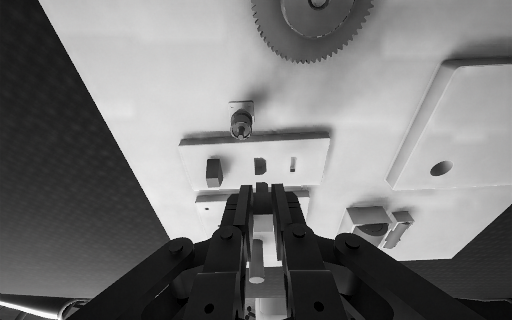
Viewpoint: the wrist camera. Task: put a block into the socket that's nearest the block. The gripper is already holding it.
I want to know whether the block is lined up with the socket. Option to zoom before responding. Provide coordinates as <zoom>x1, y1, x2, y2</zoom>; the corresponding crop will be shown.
<zoom>180, 100, 300, 220</zoom>
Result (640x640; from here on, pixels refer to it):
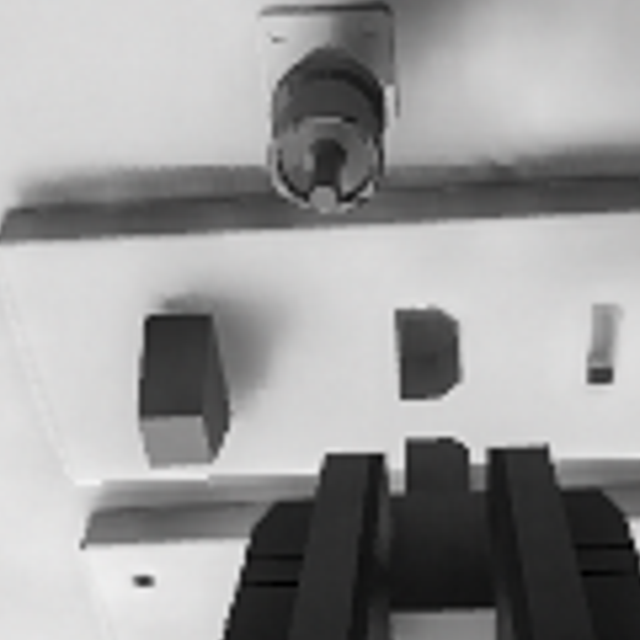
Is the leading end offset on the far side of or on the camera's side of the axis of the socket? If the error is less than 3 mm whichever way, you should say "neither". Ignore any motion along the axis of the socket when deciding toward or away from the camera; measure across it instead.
Camera's side
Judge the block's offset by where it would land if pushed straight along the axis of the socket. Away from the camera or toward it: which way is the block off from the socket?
toward
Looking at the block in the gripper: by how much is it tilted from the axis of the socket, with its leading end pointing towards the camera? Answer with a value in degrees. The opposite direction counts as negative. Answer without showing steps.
6
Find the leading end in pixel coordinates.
(438, 478)
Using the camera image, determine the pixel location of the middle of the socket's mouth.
(429, 354)
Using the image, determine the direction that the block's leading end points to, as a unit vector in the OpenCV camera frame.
[0.00, -0.70, 0.72]
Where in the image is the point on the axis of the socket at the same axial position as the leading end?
(439, 497)
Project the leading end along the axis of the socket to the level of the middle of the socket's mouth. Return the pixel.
(428, 335)
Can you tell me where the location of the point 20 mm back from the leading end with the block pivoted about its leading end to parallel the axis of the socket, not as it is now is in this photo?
(446, 602)
